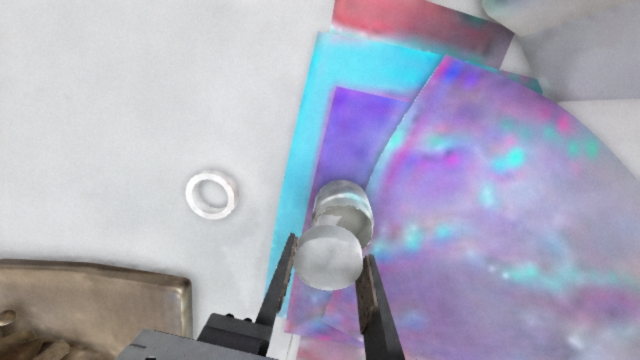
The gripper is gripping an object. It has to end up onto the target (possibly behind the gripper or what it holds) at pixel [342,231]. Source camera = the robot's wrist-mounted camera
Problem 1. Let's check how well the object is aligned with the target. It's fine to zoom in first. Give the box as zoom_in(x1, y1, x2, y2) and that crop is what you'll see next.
zoom_in(260, 170, 420, 330)
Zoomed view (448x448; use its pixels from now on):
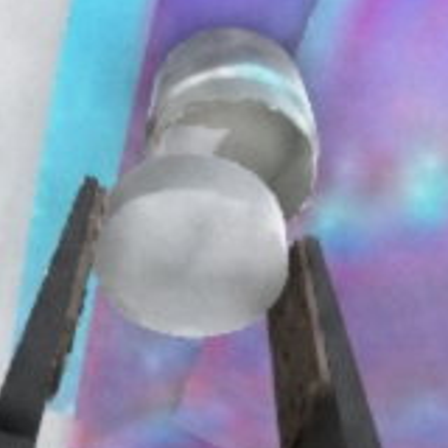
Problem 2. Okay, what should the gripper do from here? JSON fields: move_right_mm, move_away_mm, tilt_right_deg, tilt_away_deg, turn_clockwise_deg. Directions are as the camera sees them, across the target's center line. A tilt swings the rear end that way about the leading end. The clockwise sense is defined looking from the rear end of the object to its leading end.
{"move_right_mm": 11.1, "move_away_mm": -13.4, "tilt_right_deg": 1, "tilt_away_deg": -8, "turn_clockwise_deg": 0}
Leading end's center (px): (191, 226)
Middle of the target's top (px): (231, 171)
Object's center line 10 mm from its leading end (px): (189, 253)
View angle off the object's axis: 42 degrees
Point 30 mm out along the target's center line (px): (235, 236)
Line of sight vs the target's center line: 29 degrees
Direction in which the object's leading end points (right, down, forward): [0.07, -0.44, 0.90]
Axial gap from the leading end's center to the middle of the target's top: 6.1 mm
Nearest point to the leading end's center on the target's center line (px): (232, 183)
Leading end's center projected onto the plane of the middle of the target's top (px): (191, 214)
